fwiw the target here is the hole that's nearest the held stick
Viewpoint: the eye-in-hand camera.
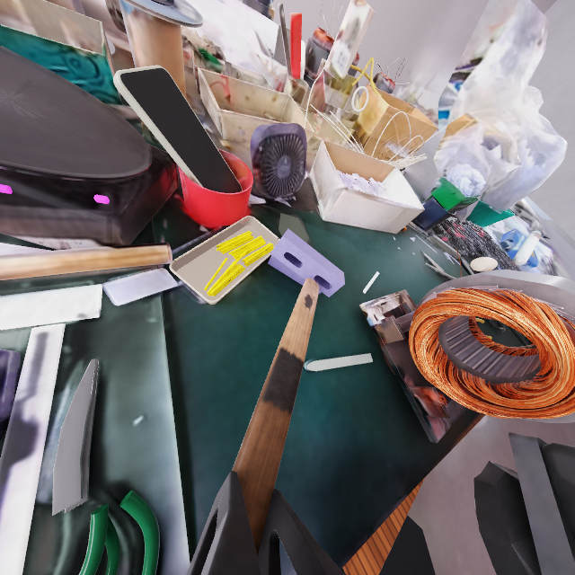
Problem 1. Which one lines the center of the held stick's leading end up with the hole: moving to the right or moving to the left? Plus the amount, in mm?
Right, 13 mm
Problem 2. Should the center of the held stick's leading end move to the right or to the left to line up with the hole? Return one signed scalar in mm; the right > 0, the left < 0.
13
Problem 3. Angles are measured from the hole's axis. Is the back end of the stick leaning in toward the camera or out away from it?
away
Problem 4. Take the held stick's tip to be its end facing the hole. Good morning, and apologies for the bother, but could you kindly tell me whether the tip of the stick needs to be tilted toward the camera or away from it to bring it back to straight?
Away
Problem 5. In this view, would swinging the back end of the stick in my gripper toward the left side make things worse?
Yes
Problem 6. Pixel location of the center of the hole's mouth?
(323, 282)
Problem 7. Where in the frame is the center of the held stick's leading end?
(313, 280)
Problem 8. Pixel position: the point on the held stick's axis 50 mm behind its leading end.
(305, 308)
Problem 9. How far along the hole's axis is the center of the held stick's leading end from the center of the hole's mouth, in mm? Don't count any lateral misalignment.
1 mm
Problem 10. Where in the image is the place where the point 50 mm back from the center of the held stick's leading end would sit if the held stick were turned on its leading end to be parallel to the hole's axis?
(309, 304)
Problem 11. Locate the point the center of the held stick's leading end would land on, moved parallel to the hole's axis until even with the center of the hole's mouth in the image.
(313, 280)
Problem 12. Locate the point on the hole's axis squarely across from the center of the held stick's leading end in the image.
(323, 282)
